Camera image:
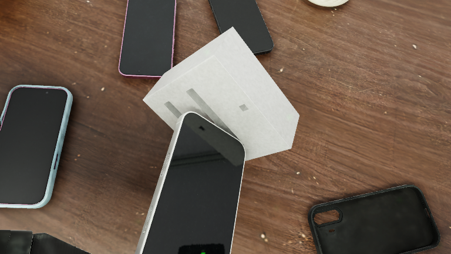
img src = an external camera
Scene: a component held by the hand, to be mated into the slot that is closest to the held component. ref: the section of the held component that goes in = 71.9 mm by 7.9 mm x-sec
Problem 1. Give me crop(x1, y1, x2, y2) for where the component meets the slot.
crop(40, 24, 270, 254)
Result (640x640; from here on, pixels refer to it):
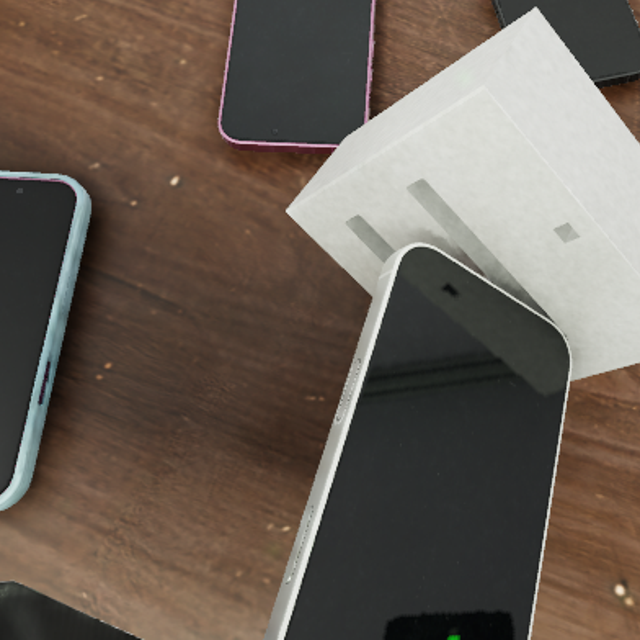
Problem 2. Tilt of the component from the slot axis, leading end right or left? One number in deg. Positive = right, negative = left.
-12
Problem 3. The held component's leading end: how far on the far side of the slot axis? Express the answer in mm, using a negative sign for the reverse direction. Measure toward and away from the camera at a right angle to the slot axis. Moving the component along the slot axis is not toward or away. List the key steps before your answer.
Leading end at [490, 289], slot at [490, 265]
Gap along the axis ≈ 7.1 mm
Pushed straight in, it lands at [498, 273]
Its miss has a component of 3.6 px to the far side
Scale that way ≈ 2.07 px/mm
Offset = 3.6 / 2.07 = 1.7 mm
=> 1.7
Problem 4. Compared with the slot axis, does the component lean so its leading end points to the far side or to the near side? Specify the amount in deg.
near side, 7°
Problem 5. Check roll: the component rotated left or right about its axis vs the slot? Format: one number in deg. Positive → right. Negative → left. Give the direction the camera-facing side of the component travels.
-4
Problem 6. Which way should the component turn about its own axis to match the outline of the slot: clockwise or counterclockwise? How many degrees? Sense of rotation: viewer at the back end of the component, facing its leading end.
clockwise, 4°
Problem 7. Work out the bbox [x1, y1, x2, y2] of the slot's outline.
[404, 177, 568, 343]
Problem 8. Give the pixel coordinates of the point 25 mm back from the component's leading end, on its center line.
[474, 358]
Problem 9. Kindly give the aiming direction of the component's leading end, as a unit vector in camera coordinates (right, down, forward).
[0.17, -0.82, 0.55]
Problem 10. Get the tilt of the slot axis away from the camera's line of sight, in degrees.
49°
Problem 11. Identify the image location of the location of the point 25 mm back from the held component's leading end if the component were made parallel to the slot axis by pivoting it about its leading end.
[461, 347]
